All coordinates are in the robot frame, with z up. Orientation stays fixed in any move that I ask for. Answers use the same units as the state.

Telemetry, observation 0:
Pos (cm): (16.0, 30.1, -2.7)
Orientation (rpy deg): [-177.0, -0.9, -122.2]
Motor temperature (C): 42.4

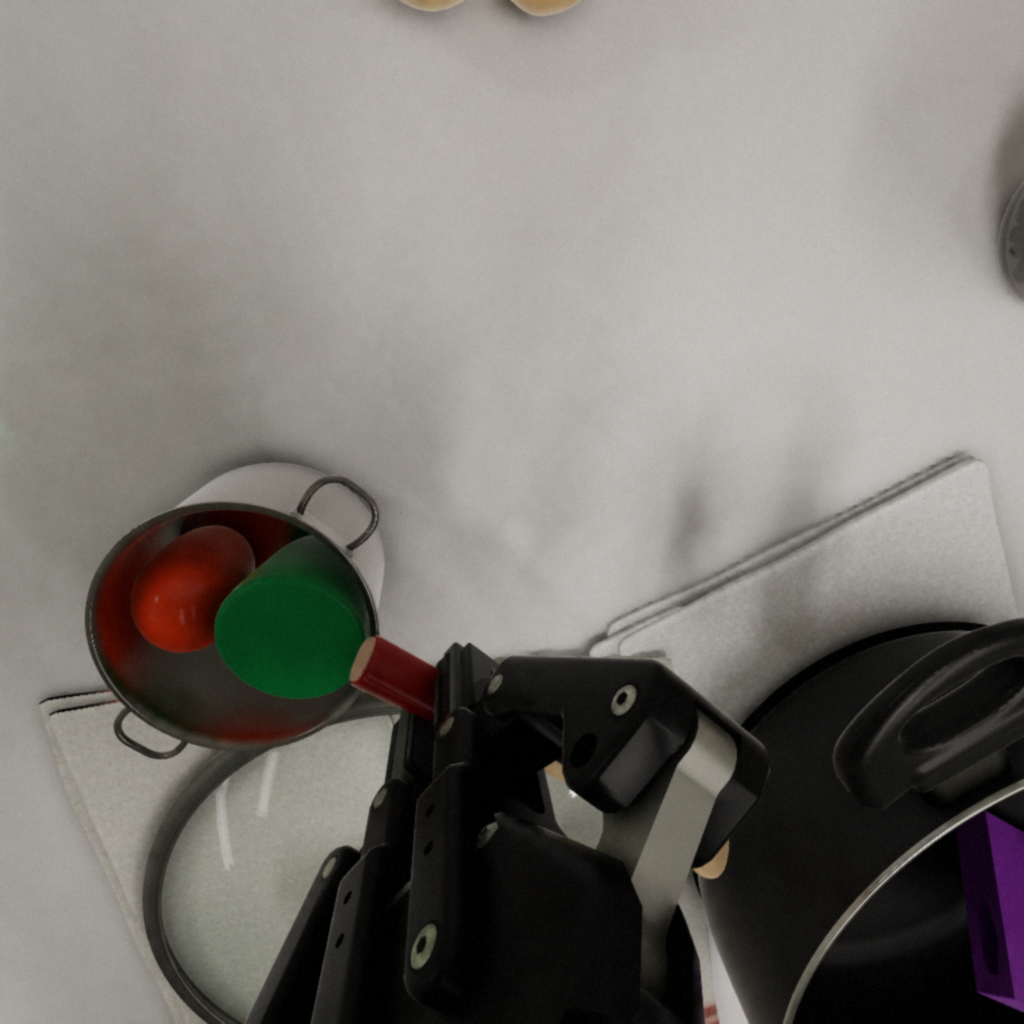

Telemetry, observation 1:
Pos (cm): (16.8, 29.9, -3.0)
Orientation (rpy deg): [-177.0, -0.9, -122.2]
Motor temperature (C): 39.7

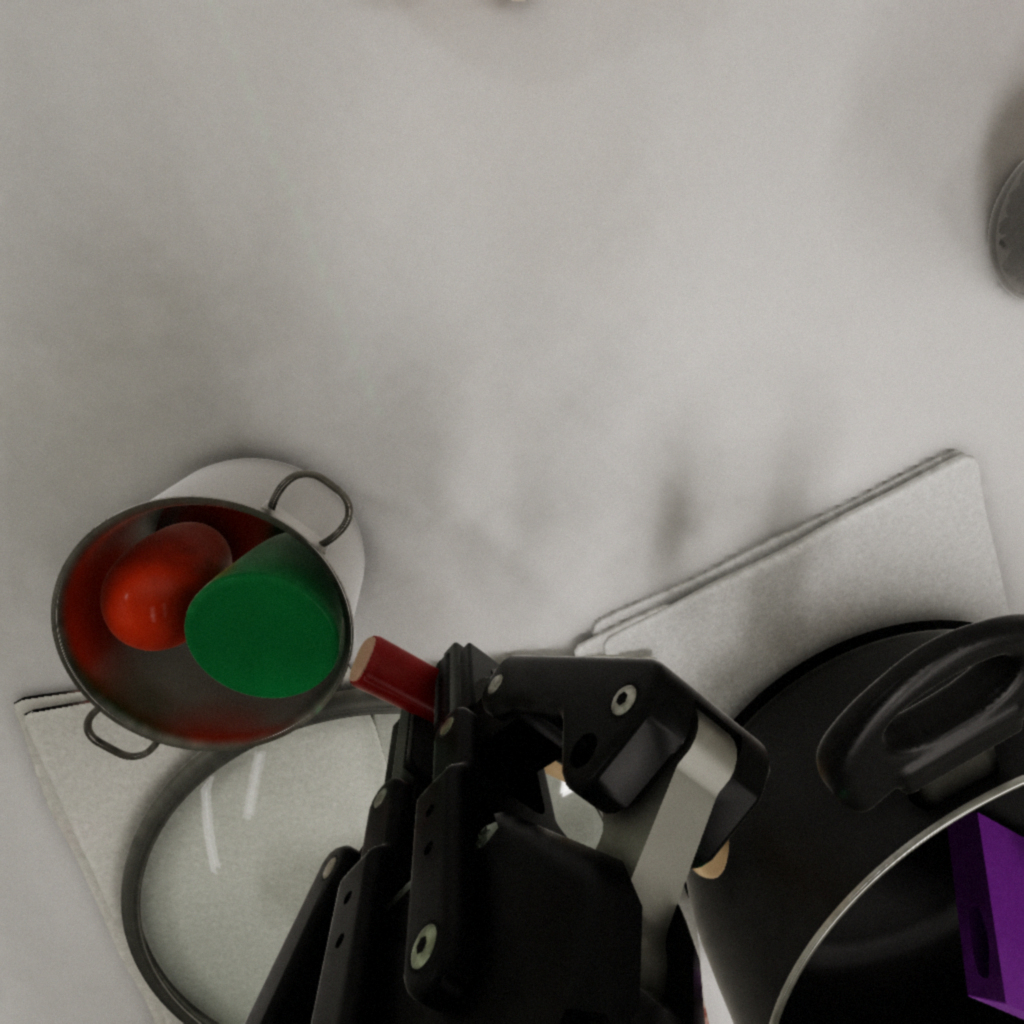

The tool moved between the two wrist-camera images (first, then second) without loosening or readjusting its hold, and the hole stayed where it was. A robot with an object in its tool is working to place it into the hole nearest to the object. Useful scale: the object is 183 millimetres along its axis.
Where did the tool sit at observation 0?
(16.0, 30.1, -2.7)

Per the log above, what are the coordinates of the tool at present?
(16.8, 29.9, -3.0)
